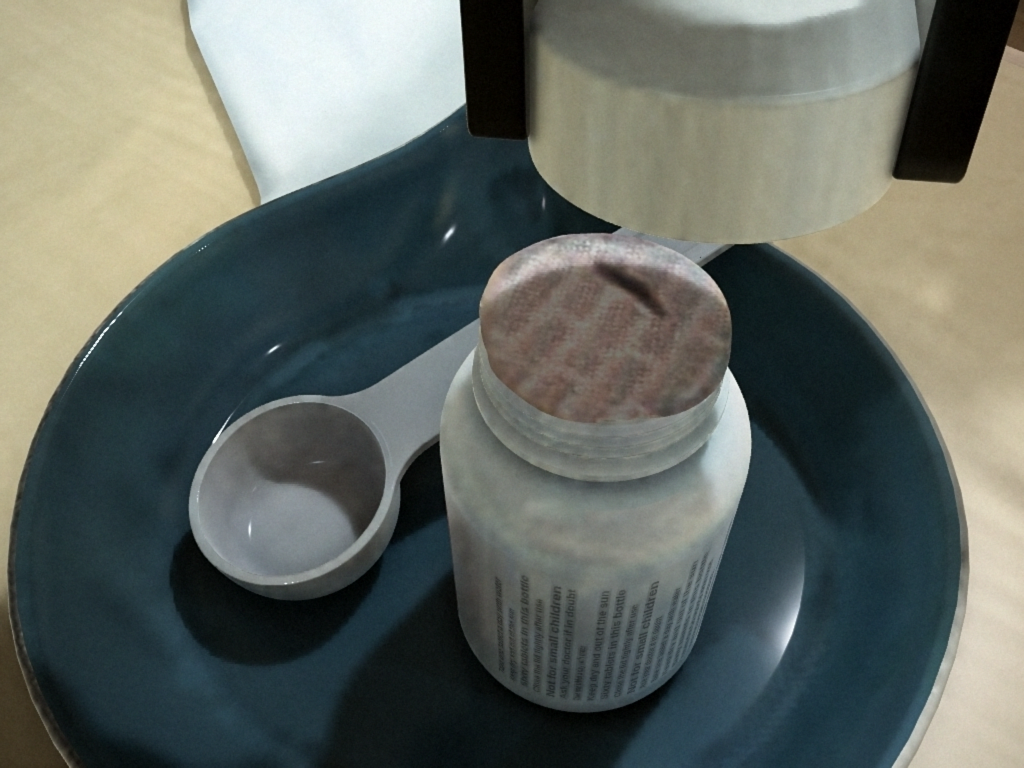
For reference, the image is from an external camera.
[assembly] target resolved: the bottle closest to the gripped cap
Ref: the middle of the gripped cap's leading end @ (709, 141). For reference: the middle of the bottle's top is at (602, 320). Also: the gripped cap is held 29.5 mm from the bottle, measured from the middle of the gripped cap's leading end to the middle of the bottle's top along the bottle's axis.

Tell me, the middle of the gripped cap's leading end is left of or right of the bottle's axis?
right

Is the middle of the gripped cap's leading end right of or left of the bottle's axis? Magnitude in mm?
right, 10.6 mm

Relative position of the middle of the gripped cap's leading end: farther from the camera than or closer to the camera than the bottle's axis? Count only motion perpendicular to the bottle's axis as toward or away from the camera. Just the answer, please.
farther

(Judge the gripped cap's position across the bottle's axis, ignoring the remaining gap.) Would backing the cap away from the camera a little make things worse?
Yes

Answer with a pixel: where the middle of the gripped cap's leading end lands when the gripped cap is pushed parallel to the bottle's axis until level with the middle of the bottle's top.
(679, 306)

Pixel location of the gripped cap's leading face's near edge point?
(699, 244)

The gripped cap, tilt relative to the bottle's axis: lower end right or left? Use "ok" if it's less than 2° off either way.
right

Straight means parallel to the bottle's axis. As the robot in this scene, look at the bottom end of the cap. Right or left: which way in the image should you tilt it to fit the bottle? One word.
left

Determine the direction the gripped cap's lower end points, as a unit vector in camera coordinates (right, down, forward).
[0.02, 0.74, 0.68]

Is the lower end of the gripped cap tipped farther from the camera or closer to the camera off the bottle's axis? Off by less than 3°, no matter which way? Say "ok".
closer

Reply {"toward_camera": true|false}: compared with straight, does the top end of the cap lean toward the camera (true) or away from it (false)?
{"toward_camera": false}
